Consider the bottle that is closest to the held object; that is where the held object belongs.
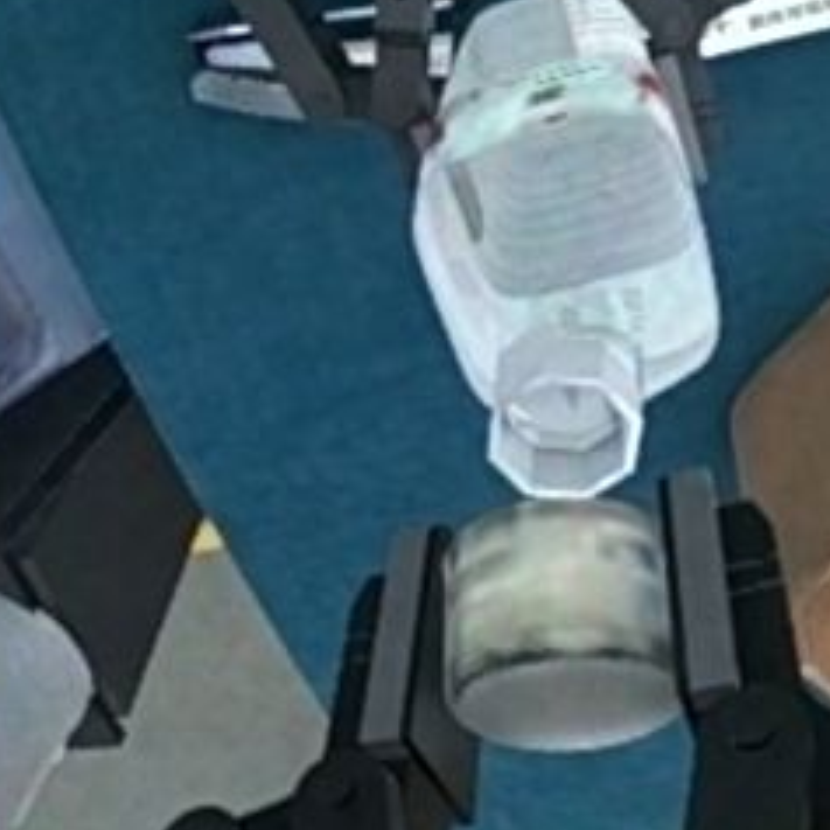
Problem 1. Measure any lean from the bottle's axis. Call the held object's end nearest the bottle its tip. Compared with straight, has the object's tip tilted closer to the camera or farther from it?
Closer to the camera.
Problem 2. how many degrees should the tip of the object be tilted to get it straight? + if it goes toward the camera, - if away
-17°
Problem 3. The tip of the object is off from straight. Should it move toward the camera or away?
away
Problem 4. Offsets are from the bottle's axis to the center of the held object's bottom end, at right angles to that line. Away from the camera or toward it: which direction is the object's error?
Toward the camera.
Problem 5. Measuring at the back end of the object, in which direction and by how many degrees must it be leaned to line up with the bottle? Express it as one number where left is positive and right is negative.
+3°
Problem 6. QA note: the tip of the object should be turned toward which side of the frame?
Right
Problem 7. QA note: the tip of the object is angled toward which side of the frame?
Left
